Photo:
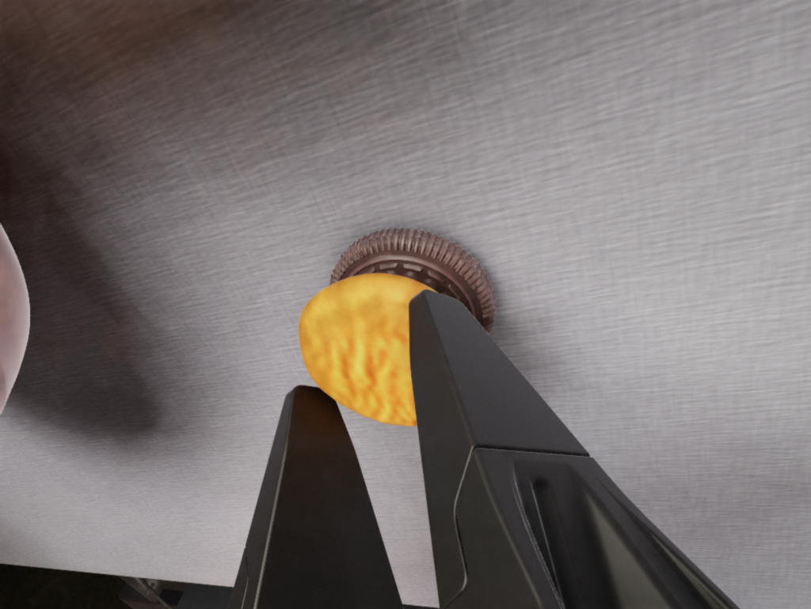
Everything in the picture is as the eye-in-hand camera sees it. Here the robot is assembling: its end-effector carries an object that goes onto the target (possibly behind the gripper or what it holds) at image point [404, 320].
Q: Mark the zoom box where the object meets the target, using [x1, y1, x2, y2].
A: [250, 190, 510, 450]
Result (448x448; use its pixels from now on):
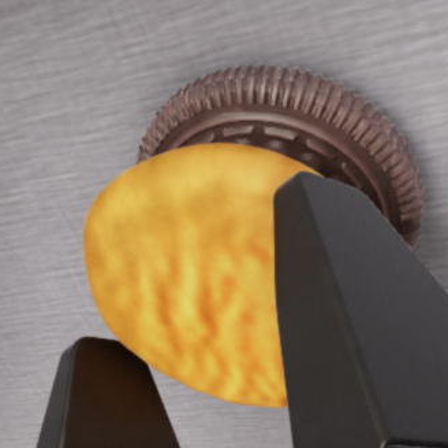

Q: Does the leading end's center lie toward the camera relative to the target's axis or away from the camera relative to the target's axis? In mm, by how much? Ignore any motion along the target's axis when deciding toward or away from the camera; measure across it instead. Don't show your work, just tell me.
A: toward, 5.1 mm

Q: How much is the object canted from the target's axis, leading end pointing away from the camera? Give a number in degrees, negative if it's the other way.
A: 0

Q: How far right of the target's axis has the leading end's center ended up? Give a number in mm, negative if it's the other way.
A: 0.1

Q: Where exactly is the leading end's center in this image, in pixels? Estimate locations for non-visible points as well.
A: [249, 272]

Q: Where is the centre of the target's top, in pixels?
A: [265, 224]

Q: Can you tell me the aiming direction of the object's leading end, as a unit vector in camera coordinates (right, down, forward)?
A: [0.26, -0.62, 0.74]

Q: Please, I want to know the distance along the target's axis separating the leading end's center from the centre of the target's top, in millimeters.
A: 15.1 mm

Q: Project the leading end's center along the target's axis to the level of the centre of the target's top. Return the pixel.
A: [275, 201]

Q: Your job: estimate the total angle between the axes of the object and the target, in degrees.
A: 1 deg

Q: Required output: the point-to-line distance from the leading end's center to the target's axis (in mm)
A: 5.1 mm
